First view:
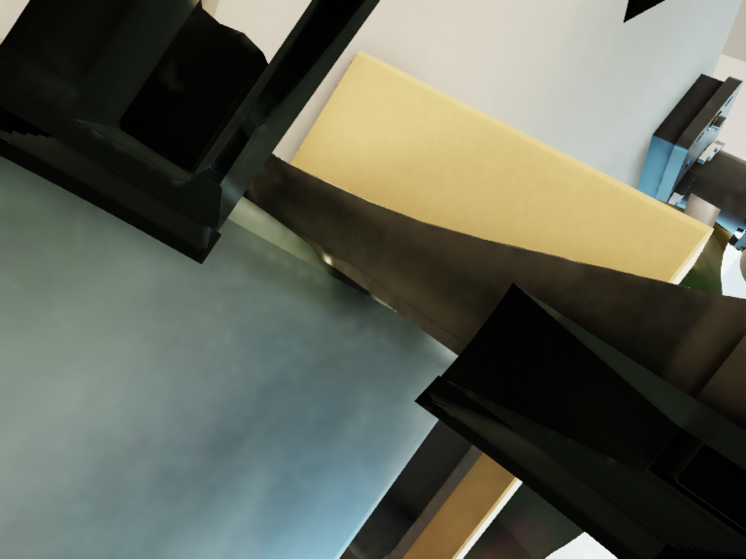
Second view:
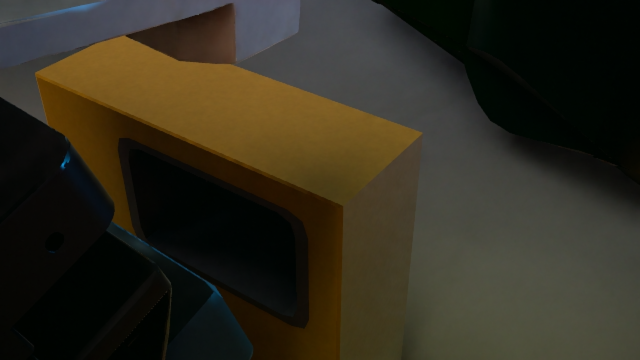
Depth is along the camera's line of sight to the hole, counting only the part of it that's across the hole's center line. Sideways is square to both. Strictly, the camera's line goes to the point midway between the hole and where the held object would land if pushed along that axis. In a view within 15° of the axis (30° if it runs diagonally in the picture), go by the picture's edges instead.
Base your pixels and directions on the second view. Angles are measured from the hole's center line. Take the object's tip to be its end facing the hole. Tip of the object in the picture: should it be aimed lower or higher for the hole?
lower
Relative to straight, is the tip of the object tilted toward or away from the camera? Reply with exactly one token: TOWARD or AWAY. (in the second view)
TOWARD
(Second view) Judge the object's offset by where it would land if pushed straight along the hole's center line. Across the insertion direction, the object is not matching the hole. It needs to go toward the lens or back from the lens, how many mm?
Back from the lens, 2 mm.
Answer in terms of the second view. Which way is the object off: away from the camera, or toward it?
toward
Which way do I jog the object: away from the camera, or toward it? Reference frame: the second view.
away
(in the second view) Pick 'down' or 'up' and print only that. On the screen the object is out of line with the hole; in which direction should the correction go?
up
